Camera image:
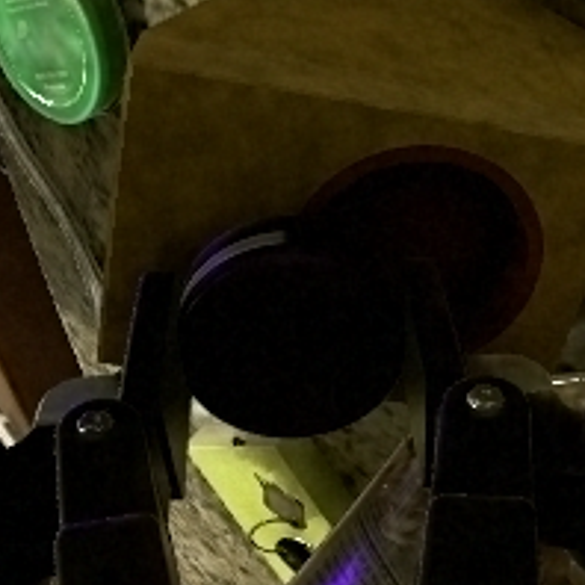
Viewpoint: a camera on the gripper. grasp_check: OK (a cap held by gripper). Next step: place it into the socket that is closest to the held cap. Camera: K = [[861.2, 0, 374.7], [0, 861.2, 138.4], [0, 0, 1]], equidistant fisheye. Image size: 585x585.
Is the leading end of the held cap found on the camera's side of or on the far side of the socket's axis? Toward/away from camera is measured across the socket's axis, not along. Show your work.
Leading end at (289, 309), socket at (416, 266)
Gap along the axis ≈ 0.6 mm
Pushed straight in, it lands at (289, 307)
Its miss has a component of 20.4 px away from the camera
Scale that way ≈ 4.56 px/mm
Offset = 20.4 / 4.56 = 4.5 mm
So: far side
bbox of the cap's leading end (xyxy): [181, 213, 397, 392]
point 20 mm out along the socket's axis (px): (435, 330)
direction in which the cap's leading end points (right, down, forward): [-0.11, -0.39, 0.91]
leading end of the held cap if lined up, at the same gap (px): (416, 268)
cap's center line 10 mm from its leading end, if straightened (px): (291, 341)
